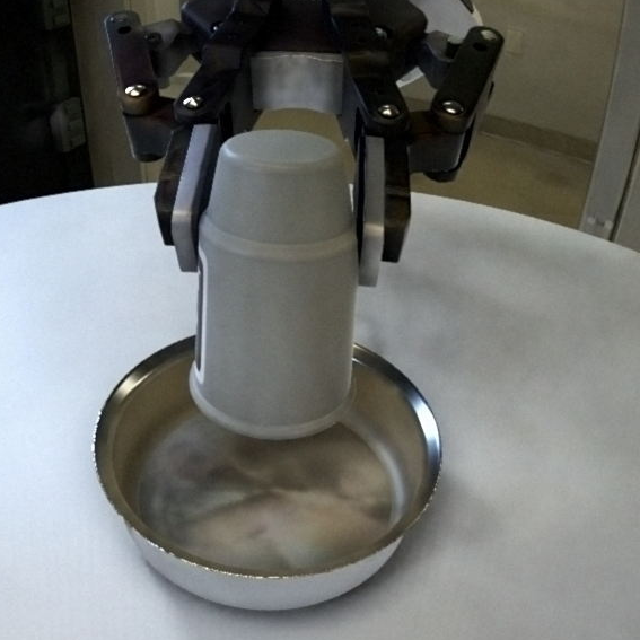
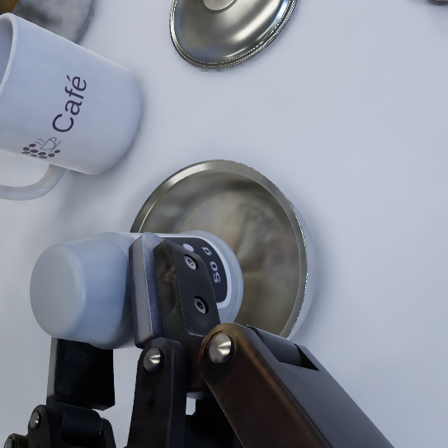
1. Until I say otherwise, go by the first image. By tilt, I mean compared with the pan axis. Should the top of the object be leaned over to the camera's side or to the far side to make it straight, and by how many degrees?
To the camera's side, 2 degrees.

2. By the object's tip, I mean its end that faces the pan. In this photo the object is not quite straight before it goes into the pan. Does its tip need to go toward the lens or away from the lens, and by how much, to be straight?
Away from the lens, 2°

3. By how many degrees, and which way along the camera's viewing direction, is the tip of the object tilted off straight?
2° toward the camera

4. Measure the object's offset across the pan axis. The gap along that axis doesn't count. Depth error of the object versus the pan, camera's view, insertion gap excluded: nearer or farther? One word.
farther

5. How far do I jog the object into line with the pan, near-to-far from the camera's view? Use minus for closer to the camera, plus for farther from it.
-8 mm
